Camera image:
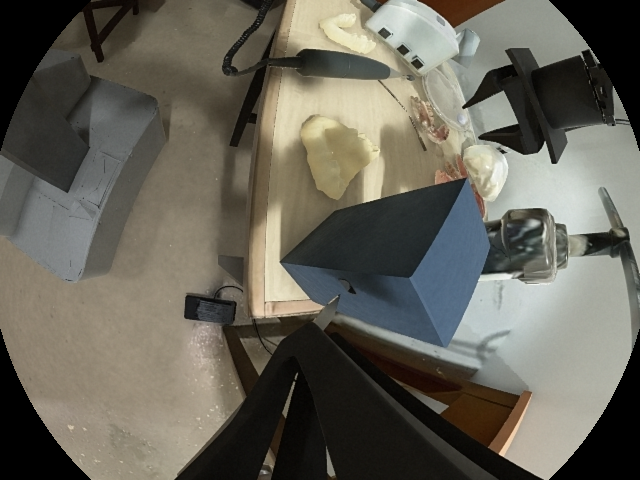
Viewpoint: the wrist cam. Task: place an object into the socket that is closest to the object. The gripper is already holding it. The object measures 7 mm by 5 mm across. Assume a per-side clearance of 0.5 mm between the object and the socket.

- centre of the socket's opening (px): (347, 287)
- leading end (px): (340, 294)
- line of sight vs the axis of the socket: 70.0°
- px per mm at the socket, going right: 2.5
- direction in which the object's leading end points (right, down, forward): [0.57, -0.68, 0.45]
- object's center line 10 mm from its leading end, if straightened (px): (322, 314)
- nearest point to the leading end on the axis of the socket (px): (337, 298)
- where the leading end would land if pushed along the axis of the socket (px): (350, 282)
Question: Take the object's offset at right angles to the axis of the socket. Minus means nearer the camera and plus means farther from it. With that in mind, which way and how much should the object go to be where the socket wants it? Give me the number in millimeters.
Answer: +6 mm
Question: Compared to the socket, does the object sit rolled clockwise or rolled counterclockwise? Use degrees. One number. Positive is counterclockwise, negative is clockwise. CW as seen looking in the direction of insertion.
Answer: -2.4
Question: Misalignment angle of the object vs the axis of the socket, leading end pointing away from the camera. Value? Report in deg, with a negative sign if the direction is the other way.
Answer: 1.8
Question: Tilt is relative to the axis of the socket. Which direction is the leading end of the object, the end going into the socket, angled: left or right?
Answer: left
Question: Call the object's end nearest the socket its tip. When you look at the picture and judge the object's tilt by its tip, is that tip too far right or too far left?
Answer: The tip is too far left.
